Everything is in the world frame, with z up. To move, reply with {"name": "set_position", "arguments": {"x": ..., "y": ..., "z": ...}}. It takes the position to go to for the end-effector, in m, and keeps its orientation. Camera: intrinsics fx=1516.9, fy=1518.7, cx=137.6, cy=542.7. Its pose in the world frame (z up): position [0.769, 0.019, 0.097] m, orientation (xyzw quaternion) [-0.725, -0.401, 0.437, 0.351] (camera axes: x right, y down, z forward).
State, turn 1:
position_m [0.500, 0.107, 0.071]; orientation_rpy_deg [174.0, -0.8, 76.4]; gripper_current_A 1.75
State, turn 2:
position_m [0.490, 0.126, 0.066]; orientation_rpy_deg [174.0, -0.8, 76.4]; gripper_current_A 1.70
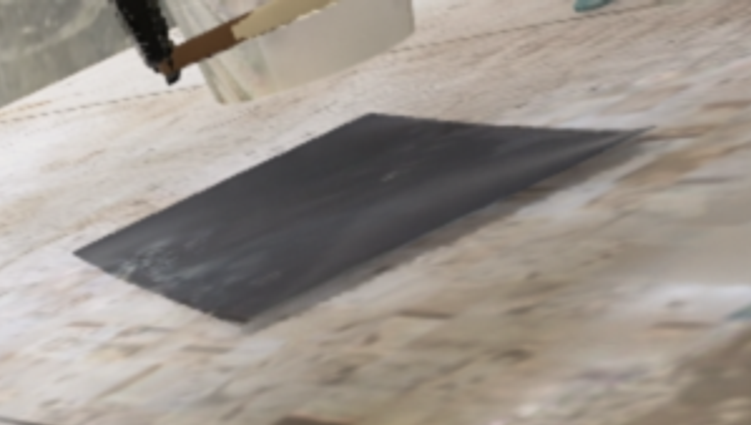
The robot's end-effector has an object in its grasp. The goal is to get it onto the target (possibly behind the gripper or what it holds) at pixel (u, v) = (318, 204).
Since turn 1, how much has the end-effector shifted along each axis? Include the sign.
[-0.010, 0.019, -0.005]

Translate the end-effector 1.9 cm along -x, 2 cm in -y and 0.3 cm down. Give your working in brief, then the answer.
Now at [0.490, 0.126, 0.066]
Move by [-0.019, -0.020, -0.003]
x: 0.490 - 0.019 = 0.471
y: 0.126 - 0.020 = 0.106
z: 0.066 - 0.003 = 0.063
So: {"name": "set_position", "arguments": {"x": 0.471, "y": 0.106, "z": 0.063}}
